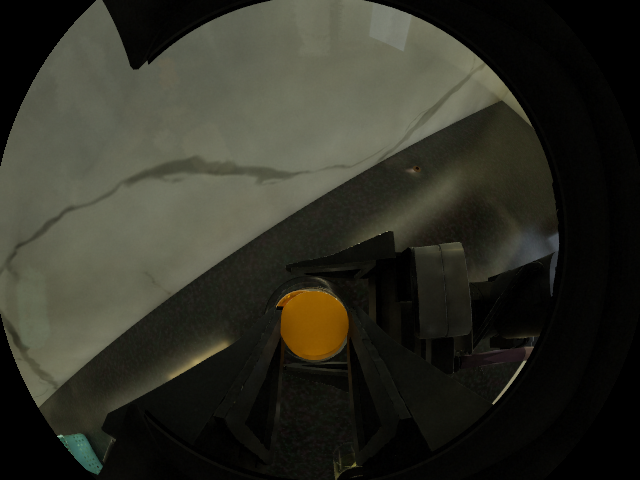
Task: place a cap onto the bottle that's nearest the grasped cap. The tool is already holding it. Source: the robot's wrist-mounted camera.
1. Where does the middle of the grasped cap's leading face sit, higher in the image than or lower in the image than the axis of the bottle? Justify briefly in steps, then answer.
Leading end at (314, 329), bottle at (300, 318)
Gap along the axis ≈ 5.4 mm
Pushed straight on, it lands at (314, 328)
Its miss has a component of 10.5 px down in the image
Scale that way ≈ 2.04 px/mm
Offset = 10.5 / 2.04 = 5.1 mm
Answer: Lower
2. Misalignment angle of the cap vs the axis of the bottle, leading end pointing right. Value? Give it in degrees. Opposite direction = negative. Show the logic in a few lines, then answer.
Leading end at (314, 329)
10 mm back along its center line: (314, 323)
If it were straight, that would be at (313, 329)
The difference has a component of 0.4 px right
At about 2.42 px/mm, that's 0.4 / 2.42 = 0.2 mm
Its back end leans asin(0.2 / 10) = 1° that way, so its leading end points left
Answer: -1
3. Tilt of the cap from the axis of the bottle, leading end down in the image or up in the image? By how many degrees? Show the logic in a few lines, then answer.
Leading end at (314, 329)
10 mm back along its center line: (314, 323)
If it were straight, that would be at (313, 329)
The difference has a component of 5.8 px up in the image
At about 2.36 px/mm, that's 5.8 / 2.36 = 2.5 mm
Its back end leans asin(2.5 / 10) = 14° that way, so its leading end points down in the image
Answer: Down, 14 degrees
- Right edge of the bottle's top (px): (326, 318)
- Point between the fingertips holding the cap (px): (315, 318)
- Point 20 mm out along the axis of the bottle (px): (295, 316)
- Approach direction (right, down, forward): [0.01, 0.37, 0.93]
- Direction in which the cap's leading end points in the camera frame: [-0.01, 0.58, 0.81]
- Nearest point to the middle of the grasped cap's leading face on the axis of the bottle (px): (298, 317)
